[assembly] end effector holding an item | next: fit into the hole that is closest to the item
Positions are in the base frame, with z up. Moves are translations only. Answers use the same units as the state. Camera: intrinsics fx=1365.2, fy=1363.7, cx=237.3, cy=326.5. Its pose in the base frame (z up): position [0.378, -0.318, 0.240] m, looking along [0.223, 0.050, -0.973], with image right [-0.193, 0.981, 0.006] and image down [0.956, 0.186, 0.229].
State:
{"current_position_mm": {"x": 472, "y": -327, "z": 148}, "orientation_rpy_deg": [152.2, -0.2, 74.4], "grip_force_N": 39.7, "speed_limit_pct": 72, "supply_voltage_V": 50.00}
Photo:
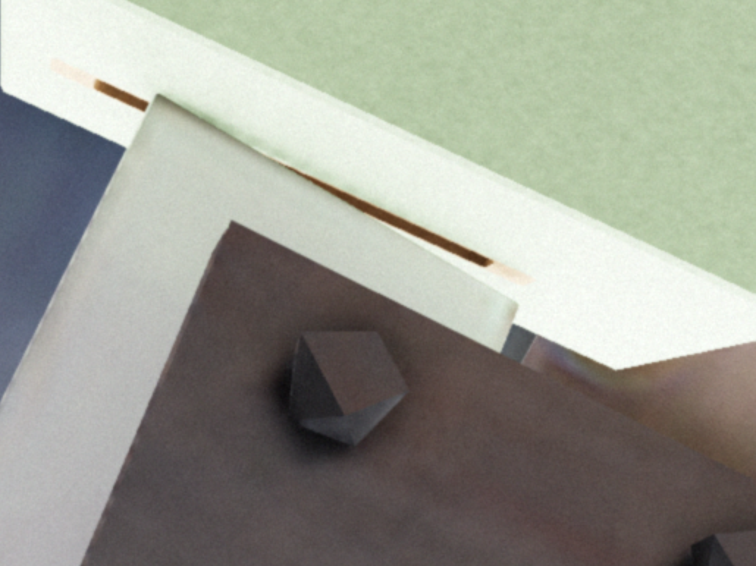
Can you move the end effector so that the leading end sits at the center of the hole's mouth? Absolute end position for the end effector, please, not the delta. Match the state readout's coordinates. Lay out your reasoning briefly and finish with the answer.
Now at {"x": 472, "y": -327, "z": 148}
Move by {"x": -1, "y": -5, "z": -3}
x: 472 - 1 = 471
y: -327 - 5 = -332
z: 148 - 3 = 145
Answer: {"x": 471, "y": -332, "z": 145}
